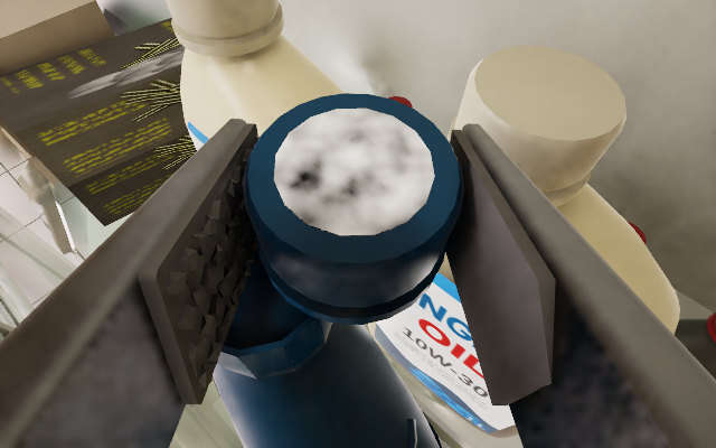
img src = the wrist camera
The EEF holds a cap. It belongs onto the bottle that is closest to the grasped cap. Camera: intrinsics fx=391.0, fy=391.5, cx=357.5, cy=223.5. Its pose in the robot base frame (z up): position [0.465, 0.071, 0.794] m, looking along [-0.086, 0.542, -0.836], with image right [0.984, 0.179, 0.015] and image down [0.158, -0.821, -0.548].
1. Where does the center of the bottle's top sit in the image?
(253, 275)

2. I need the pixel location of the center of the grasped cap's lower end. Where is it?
(352, 234)

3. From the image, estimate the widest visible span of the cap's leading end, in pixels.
184

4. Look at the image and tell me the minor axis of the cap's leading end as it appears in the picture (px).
162

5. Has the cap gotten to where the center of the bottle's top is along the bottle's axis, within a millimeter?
no

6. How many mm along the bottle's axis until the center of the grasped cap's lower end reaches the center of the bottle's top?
4.9 mm

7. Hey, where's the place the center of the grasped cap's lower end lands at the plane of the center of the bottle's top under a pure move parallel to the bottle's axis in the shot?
(352, 244)

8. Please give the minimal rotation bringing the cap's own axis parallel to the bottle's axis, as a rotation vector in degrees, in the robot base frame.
[-3, -1, 0]

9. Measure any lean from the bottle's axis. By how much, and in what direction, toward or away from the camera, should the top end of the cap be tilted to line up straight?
3° away from the camera

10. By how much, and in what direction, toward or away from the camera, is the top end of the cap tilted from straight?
3° toward the camera

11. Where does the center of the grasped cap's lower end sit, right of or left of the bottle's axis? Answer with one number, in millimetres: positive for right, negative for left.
23.7

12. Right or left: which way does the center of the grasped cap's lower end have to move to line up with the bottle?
left

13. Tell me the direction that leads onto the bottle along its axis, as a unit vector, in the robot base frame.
[0.00, 0.00, -1.00]

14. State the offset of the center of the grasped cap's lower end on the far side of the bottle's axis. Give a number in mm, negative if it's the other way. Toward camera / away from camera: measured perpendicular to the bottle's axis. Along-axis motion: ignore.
2.3

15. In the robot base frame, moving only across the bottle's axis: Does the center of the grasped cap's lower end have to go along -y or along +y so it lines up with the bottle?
-y
